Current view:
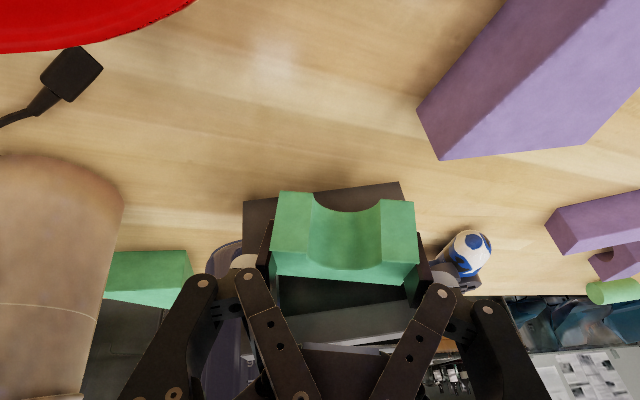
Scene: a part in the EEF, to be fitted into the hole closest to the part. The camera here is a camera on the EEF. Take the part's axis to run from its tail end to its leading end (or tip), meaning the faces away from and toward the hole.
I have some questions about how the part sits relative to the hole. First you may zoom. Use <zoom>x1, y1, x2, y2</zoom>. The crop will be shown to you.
<zoom>240, 150, 490, 400</zoom>
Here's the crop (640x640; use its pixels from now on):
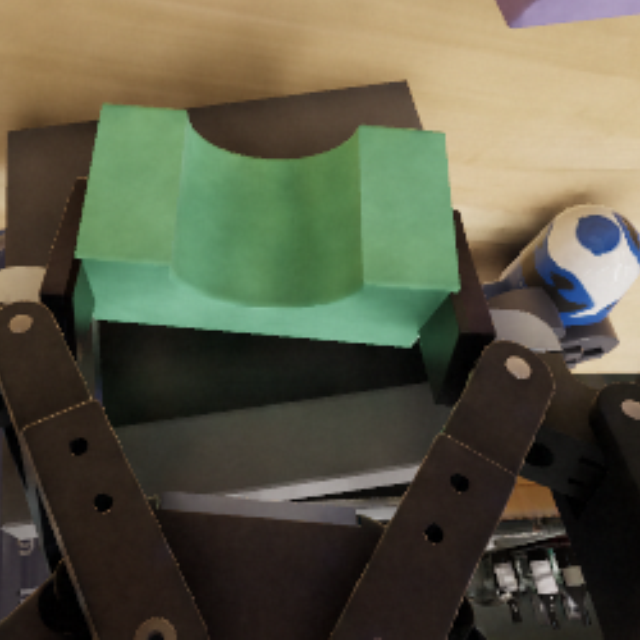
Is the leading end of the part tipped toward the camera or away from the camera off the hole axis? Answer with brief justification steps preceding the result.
If it were straight, the part would be seen about 25° from end-on
It's seen about 23° from end-on
Its tail end leans 25 - 23 = 2° toward the camera, so its leading end points away from the camera
So: away
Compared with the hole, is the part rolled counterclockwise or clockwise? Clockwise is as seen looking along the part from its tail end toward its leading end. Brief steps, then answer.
Across its leading end, its midline runs from (103, 246) to (407, 273)
Matched to the hole, that would run from (101, 276) to (402, 243)
So it's rolled about 12° clockwise
So: clockwise
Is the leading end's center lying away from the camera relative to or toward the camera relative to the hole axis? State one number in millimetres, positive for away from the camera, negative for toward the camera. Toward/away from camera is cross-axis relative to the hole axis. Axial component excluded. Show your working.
Leading end at (254, 259), hole at (256, 316)
Gap along the axis ≈ 5.7 mm
Pushed straight in, it lands at (254, 269)
Its miss has a component of 46.8 px away from the camera
Scale that way ≈ 3.9 px/mm
Offset = 46.8 / 3.9 = 12.0 mm
So: 12.0
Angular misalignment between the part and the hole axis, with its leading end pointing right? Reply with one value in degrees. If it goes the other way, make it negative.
-4
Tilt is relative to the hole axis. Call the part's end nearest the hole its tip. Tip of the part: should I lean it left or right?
Right.
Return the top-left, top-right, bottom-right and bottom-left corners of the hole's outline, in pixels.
(88, 259), (394, 218), (443, 380), (97, 430)
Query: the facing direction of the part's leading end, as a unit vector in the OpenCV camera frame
[-0.03, 0.53, 0.85]
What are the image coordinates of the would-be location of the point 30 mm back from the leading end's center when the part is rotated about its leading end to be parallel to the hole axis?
(256, 199)
